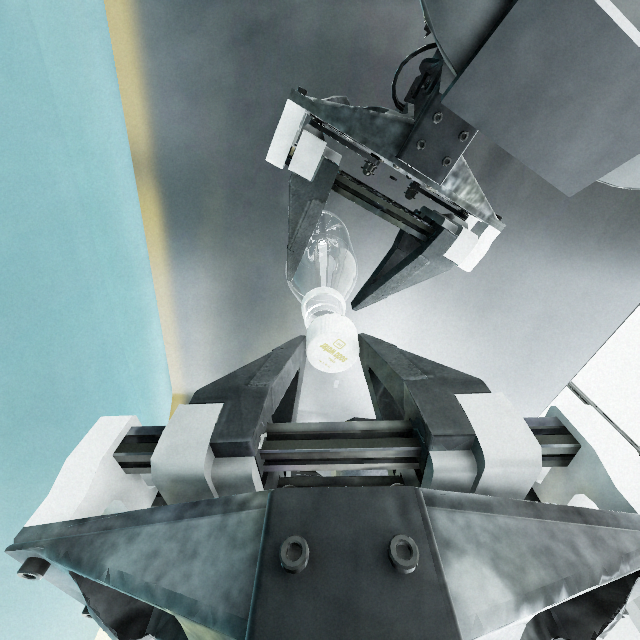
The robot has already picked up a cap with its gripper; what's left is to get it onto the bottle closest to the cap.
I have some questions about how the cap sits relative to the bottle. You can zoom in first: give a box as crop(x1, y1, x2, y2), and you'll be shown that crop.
crop(270, 270, 380, 380)
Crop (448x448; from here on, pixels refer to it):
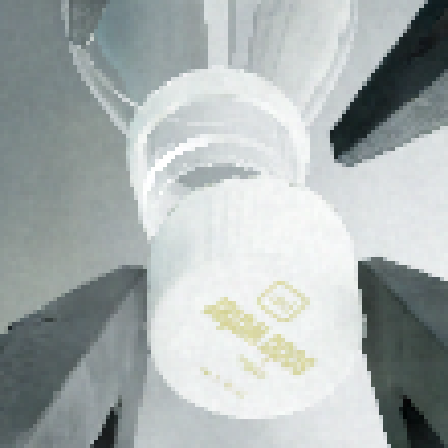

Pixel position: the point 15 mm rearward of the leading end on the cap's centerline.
(254, 325)

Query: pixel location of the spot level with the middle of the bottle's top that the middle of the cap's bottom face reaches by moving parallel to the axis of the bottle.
(246, 207)

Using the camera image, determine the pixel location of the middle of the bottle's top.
(220, 221)

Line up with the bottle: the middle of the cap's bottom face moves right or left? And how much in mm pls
left, 4.3 mm

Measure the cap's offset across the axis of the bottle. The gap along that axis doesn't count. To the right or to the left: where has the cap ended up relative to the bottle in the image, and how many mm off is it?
To the right, 4.3 mm

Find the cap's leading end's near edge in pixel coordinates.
(246, 173)

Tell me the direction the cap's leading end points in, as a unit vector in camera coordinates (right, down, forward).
[0.01, -0.53, 0.85]

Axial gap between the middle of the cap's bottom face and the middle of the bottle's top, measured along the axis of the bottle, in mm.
14.8 mm

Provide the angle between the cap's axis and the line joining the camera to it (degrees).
35.1°

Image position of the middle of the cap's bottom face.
(251, 262)

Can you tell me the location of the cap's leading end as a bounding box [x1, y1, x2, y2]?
[148, 174, 354, 343]

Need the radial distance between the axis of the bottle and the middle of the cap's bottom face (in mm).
4.9 mm
